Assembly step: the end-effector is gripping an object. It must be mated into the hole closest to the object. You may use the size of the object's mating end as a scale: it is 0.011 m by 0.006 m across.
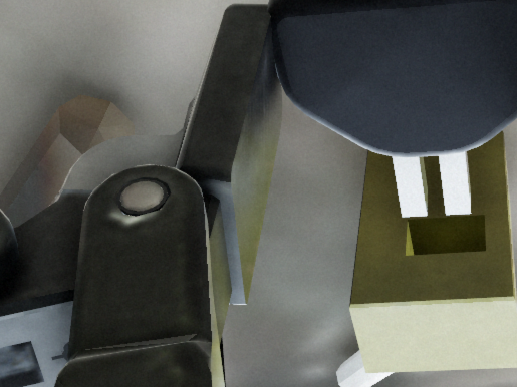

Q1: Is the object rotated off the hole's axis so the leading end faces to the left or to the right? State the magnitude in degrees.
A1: Left, 1°
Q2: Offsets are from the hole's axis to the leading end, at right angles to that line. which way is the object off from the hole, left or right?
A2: left
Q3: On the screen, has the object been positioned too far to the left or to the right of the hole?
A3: It has been positioned too far to the left.
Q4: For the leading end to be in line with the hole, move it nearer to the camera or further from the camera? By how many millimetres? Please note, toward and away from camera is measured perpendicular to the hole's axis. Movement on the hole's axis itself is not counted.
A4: Further, 4.8 mm
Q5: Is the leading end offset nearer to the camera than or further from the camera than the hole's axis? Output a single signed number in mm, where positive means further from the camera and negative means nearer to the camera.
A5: -4.8
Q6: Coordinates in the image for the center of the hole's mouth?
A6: [445, 234]
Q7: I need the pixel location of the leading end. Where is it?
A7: [436, 202]
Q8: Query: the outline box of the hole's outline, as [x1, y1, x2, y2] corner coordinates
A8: [405, 214, 485, 255]
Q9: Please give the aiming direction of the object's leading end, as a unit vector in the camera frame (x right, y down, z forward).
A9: [0.13, 0.80, 0.59]
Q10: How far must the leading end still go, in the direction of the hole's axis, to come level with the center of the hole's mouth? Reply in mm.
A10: 12.3 mm
